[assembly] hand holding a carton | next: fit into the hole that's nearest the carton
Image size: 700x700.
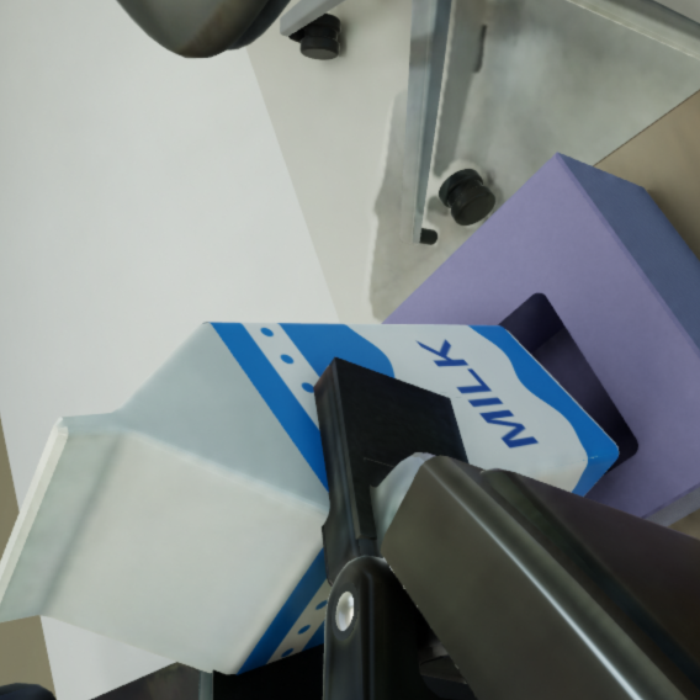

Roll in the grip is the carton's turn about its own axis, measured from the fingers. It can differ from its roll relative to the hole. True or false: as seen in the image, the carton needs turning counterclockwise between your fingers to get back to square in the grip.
False
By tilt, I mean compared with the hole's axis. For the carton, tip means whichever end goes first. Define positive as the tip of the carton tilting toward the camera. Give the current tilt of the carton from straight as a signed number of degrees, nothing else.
3
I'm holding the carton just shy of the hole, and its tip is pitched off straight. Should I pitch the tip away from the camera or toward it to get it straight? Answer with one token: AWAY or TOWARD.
AWAY
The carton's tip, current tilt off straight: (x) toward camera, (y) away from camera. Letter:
x
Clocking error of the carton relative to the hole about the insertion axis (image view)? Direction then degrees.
CCW 13 deg
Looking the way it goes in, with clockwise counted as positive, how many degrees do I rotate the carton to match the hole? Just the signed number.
+13
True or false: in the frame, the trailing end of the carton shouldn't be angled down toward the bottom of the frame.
True
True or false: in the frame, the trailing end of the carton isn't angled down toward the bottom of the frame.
False
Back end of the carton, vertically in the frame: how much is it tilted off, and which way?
2°, down
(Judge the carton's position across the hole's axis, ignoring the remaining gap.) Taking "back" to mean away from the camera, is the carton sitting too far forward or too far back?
too far forward
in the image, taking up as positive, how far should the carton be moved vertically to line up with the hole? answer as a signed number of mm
+6.1 mm
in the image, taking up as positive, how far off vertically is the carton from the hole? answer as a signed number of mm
-6.1 mm
